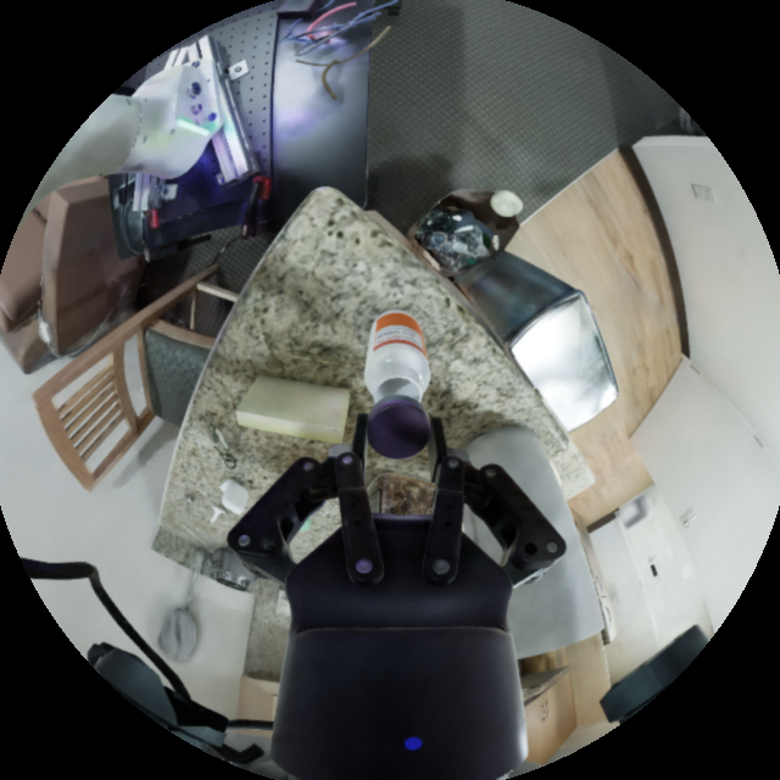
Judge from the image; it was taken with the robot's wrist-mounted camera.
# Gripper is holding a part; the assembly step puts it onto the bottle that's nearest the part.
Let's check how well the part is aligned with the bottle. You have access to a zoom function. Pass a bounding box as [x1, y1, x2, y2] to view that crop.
[320, 350, 450, 480]
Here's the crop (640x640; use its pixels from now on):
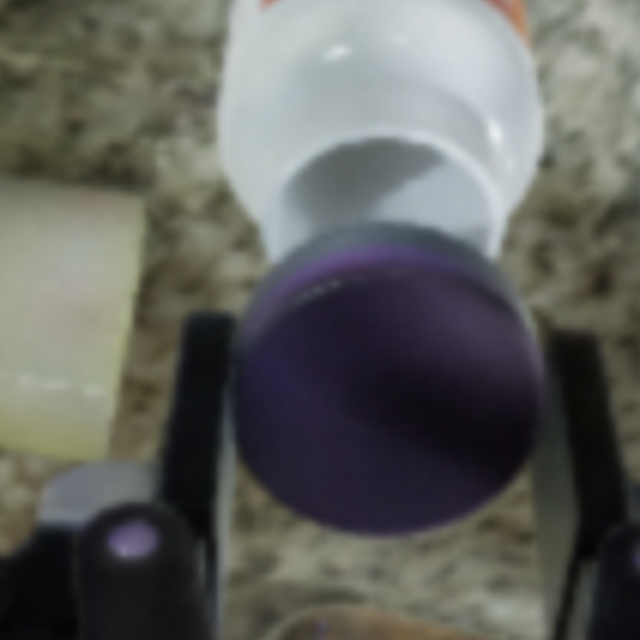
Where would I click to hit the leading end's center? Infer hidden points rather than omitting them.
(383, 359)
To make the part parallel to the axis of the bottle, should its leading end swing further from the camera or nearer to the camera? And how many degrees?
15.5 degrees nearer
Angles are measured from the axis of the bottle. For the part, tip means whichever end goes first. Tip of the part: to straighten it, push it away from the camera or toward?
Toward
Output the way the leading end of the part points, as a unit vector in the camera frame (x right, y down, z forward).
[-0.01, -0.37, 0.93]
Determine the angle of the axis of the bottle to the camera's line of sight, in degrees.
38.5
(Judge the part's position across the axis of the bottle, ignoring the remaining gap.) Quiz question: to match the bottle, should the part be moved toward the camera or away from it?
Toward it
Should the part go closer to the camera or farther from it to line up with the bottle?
Closer
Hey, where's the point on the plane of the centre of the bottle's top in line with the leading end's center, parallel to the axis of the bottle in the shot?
(381, 252)
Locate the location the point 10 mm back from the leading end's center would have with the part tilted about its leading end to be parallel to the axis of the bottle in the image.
(385, 414)
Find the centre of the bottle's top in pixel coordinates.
(382, 227)
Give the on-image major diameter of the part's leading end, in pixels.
304
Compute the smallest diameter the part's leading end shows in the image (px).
263
